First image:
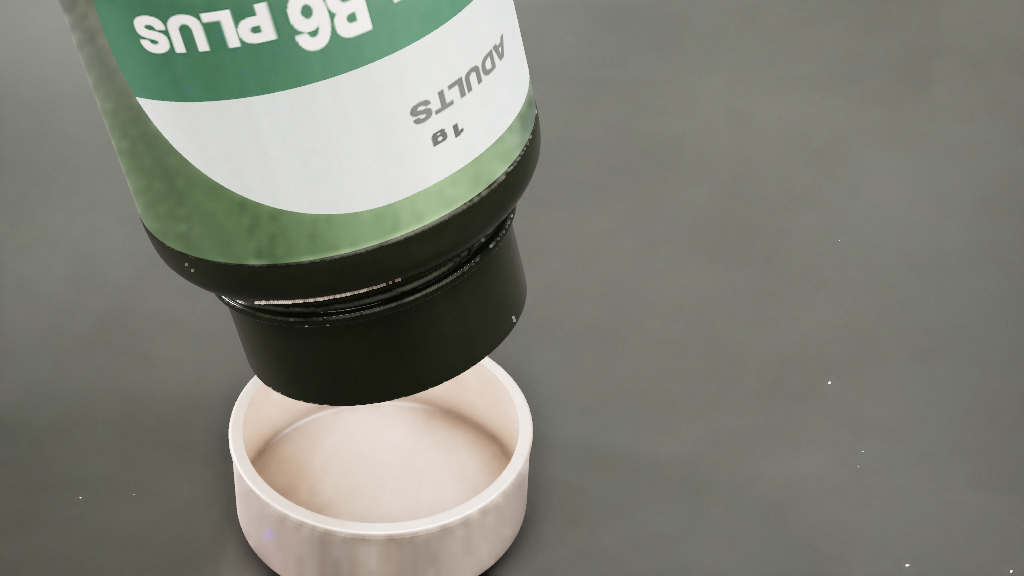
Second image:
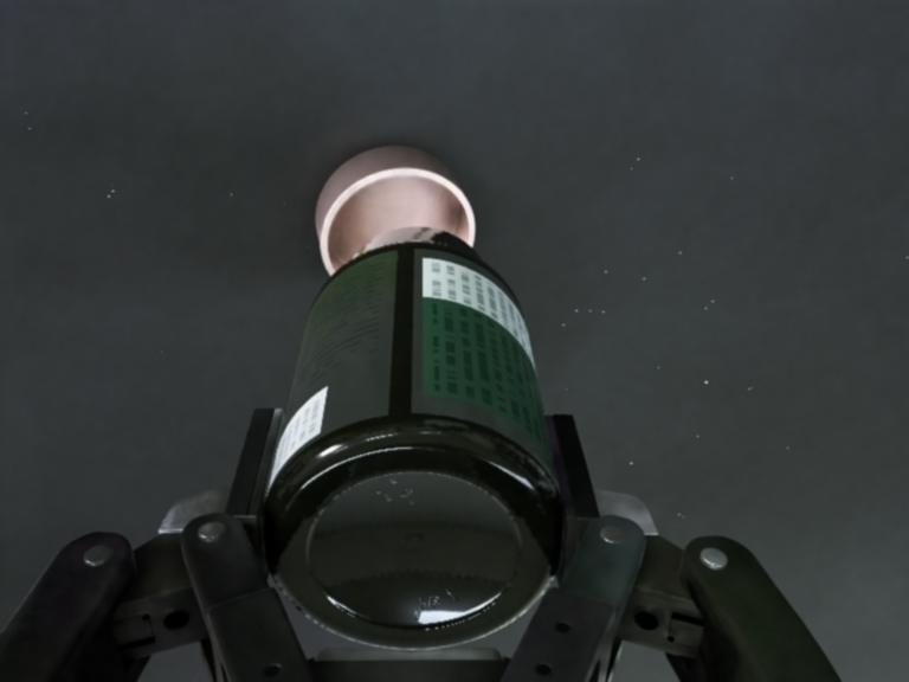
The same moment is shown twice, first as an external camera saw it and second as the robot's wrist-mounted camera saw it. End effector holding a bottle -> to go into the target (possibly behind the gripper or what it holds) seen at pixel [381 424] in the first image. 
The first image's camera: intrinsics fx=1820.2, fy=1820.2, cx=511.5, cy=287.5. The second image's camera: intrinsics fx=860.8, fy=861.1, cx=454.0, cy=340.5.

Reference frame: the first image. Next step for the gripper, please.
Tilt the bottle's rear end 13° right and 5° toward the camera, pivoting on its leading end. Move the bottle 1.0 mm left and 3.5 mm away from the camera. Then push it straight in.
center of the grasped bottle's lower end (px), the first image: (386, 314)
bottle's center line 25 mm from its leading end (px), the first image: (348, 188)
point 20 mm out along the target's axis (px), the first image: (380, 337)
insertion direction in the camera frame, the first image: [-0.04, 0.78, 0.62]
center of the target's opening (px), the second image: (399, 240)
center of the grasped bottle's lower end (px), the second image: (417, 295)
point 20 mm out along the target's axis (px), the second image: (411, 272)
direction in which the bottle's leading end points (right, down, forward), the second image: [-0.03, -0.52, 0.85]
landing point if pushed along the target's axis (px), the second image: (400, 249)
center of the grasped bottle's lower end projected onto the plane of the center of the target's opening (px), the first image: (387, 437)
